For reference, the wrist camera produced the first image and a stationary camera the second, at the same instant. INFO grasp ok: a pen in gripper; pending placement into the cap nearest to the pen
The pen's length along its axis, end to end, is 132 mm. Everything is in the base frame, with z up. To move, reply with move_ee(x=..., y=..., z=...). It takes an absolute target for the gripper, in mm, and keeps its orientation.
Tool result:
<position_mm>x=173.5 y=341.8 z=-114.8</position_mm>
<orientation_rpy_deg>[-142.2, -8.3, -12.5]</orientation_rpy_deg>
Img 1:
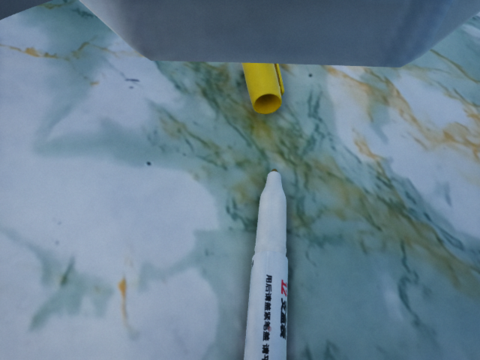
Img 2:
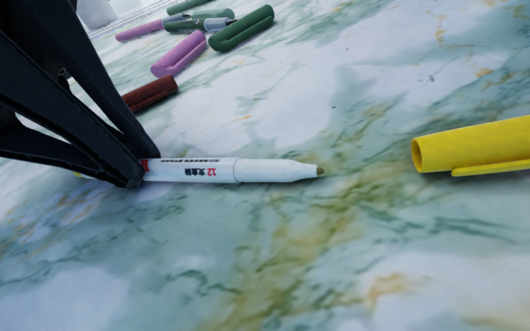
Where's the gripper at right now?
x=173.5 y=341.8 z=-114.8
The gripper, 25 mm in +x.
move_ee(x=198.5, y=341.8, z=-114.8)
